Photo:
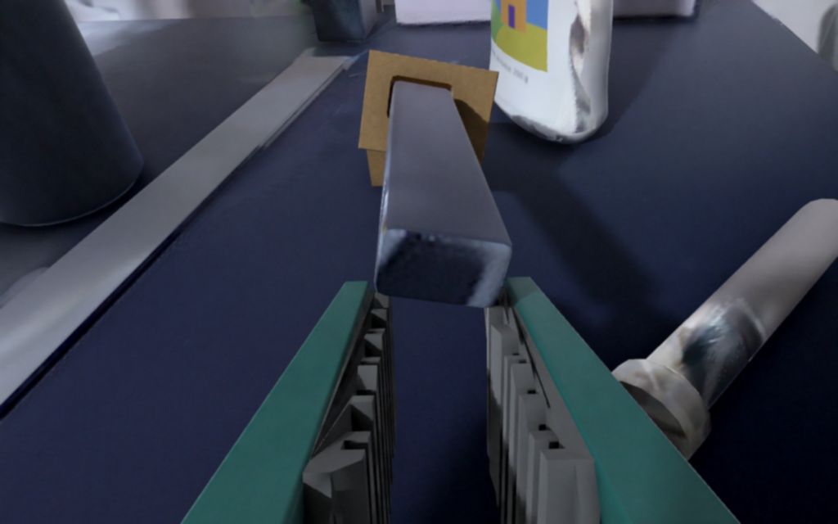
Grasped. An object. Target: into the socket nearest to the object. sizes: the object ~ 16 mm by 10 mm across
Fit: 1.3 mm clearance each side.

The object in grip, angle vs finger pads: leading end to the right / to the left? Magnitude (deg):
left, 2°
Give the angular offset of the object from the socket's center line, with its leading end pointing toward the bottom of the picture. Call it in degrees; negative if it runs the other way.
-13
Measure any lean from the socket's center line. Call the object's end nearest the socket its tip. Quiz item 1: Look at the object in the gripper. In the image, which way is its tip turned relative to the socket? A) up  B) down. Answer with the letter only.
A
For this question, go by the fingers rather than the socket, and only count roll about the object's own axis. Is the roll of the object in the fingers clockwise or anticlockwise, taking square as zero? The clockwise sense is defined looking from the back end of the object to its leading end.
clockwise
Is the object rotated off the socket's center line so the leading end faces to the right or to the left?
right
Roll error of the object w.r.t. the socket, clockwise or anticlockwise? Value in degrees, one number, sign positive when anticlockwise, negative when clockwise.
-1
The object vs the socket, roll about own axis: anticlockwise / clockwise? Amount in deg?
clockwise, 1°
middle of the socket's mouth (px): [420, 102]
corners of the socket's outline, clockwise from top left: [391, 74], [454, 84], [447, 129], [385, 119]
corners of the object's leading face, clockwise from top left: [394, 79], [451, 89], [444, 124], [389, 115]
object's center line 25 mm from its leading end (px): [423, 126]
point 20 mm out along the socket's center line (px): [424, 100]
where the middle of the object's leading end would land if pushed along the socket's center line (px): [418, 102]
